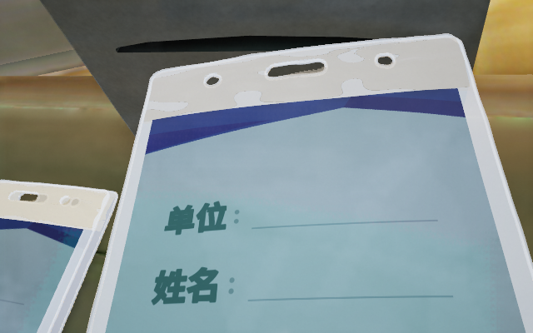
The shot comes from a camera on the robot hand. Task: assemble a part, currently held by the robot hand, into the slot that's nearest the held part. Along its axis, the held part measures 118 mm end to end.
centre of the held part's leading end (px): [296, 51]
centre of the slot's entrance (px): [240, 43]
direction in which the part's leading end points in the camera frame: [0.03, -0.83, 0.56]
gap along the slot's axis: 5.7 mm
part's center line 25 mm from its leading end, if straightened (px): [277, 133]
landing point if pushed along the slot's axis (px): [299, 35]
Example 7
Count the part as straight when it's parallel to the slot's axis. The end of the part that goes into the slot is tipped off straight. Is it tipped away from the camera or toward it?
away
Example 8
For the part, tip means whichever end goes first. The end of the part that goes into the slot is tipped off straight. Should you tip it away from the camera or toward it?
toward
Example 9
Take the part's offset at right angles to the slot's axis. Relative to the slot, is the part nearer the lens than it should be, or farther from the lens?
Nearer
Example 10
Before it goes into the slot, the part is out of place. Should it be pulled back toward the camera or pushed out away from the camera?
Pushed out
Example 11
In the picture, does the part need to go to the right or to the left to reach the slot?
It needs to go to the left.
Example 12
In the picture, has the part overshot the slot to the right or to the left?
It has overshot to the right.
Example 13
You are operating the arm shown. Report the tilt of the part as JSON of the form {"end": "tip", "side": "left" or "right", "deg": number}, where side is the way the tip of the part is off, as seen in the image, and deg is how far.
{"end": "tip", "side": "left", "deg": 8.8}
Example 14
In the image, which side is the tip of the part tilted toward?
Left
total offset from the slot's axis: 16.1 mm
